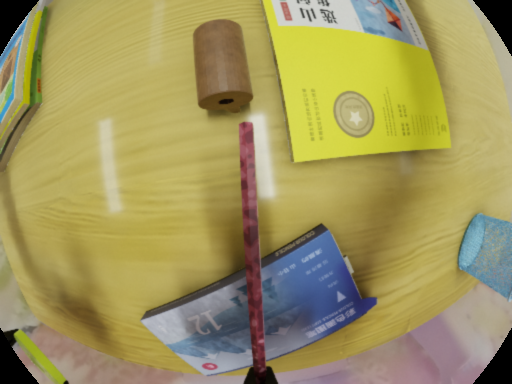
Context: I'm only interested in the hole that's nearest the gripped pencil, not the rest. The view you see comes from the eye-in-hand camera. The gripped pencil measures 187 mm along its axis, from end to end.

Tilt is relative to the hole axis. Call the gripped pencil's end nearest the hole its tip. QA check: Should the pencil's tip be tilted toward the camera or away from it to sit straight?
The tip should be tilted 13° toward the camera.
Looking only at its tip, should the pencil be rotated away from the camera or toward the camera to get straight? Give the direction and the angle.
Toward the camera, 13°
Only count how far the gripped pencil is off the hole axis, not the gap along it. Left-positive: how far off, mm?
-8.5 mm
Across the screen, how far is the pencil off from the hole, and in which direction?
8.5 mm to the right
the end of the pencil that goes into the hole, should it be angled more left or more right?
left
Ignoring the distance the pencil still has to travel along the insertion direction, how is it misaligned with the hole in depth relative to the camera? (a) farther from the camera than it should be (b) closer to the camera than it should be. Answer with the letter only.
b
